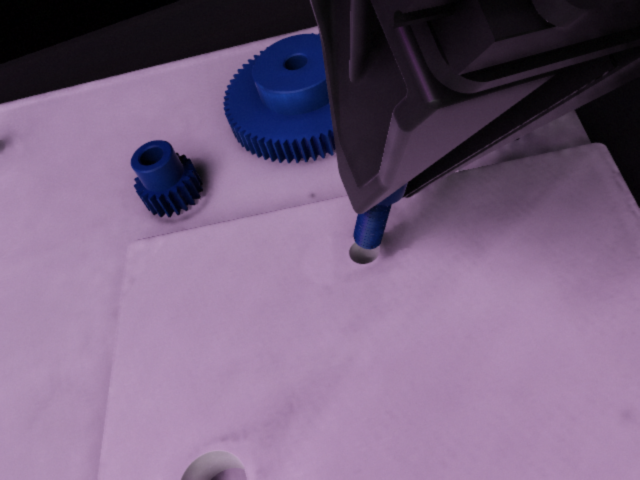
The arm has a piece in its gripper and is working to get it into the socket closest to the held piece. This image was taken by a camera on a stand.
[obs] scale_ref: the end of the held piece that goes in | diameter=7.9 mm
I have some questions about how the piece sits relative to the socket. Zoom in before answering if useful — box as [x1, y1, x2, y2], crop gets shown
[330, 210, 450, 330]
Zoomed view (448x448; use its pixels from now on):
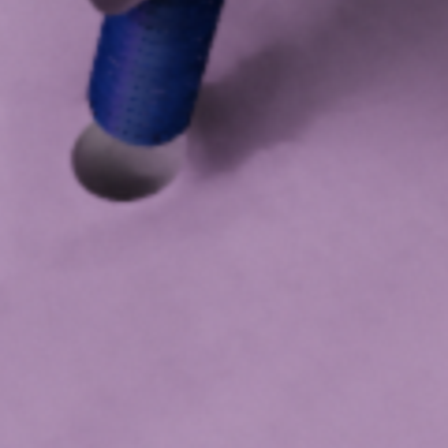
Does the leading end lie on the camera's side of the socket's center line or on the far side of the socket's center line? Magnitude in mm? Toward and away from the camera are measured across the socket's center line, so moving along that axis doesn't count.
3 mm to the camera's side
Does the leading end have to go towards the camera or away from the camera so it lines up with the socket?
Away
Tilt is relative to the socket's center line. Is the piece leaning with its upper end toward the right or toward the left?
Its upper end is leaning toward the right.
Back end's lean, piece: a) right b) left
a
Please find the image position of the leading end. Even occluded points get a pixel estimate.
(139, 104)
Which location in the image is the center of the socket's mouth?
(128, 152)
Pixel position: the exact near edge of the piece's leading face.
(150, 147)
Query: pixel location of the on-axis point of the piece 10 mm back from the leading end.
(162, 14)
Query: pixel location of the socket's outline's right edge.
(183, 137)
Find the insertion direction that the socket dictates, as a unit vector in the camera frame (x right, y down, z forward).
[0.21, 0.59, 0.78]
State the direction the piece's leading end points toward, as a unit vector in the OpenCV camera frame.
[-0.10, 0.63, 0.77]
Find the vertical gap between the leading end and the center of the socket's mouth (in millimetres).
9
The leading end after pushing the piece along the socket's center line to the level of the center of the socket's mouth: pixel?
(156, 172)
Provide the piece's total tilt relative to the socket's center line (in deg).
18
